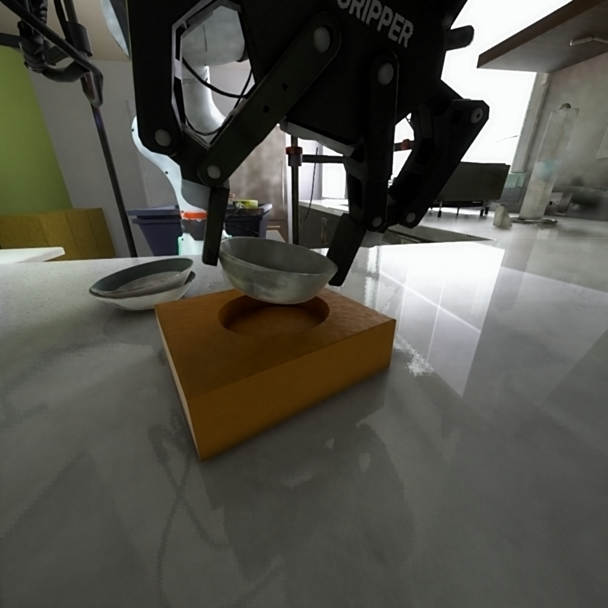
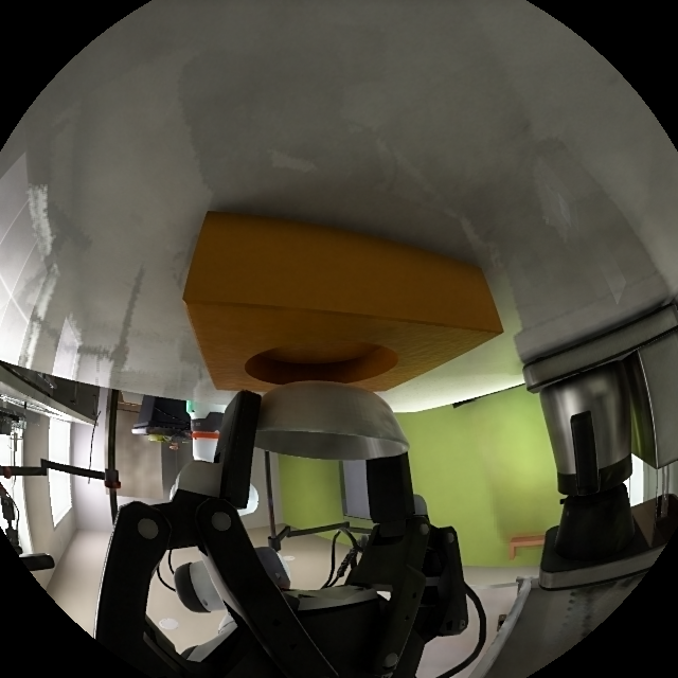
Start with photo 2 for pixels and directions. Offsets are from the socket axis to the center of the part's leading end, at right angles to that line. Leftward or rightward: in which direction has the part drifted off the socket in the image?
Rightward

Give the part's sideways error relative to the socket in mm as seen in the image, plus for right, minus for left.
+1 mm

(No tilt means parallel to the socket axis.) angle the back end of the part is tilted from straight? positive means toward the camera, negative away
+10°

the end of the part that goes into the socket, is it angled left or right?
right

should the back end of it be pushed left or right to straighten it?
right
